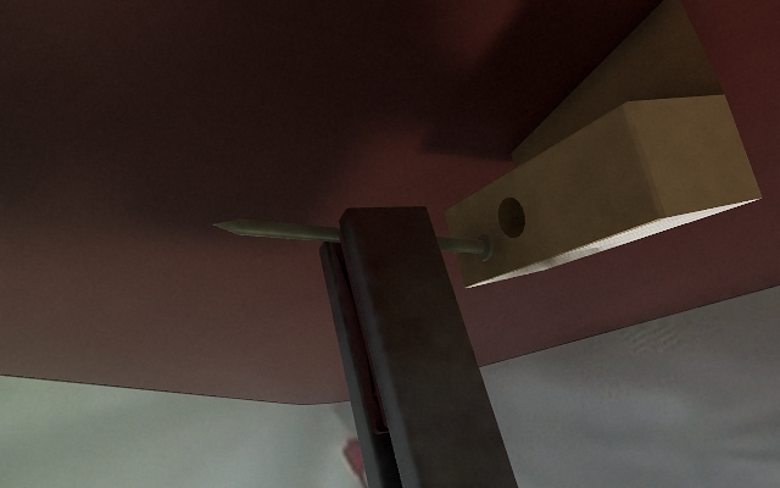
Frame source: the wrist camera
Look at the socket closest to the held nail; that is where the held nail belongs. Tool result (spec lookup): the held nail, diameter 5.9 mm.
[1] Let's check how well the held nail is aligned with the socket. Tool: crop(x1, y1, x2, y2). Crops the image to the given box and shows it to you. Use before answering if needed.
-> crop(400, 170, 540, 310)
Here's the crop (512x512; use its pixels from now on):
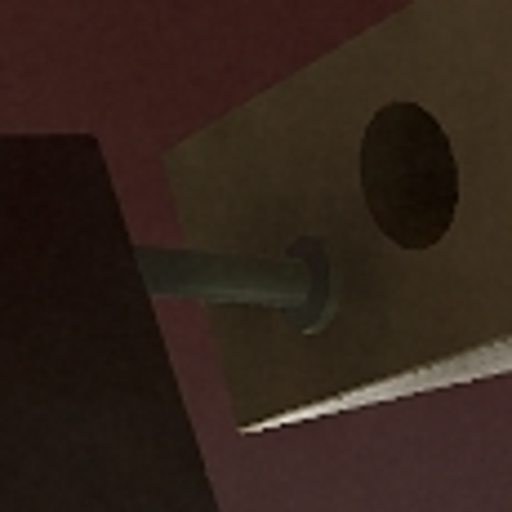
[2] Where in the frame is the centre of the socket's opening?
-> [407, 175]
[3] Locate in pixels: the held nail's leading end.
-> [315, 284]
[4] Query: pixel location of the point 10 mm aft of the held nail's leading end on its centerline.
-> [174, 272]
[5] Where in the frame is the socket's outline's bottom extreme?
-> [421, 251]
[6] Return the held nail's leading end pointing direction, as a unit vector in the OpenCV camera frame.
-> [0.91, 0.07, 0.40]
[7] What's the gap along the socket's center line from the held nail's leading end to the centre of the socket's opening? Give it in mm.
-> 4 mm
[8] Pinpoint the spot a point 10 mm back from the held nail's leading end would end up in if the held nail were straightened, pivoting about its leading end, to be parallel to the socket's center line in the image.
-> [180, 311]
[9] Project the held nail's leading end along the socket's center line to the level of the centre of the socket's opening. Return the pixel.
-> [362, 274]
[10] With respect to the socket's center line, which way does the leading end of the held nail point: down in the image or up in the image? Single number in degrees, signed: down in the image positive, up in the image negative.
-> +14
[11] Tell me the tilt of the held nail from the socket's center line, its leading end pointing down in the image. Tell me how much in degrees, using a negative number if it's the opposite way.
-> +14
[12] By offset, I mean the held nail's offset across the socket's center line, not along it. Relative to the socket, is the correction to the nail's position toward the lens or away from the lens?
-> Toward the lens
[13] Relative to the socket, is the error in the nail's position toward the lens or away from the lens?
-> Away from the lens
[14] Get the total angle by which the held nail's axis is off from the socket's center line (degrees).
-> 14 deg
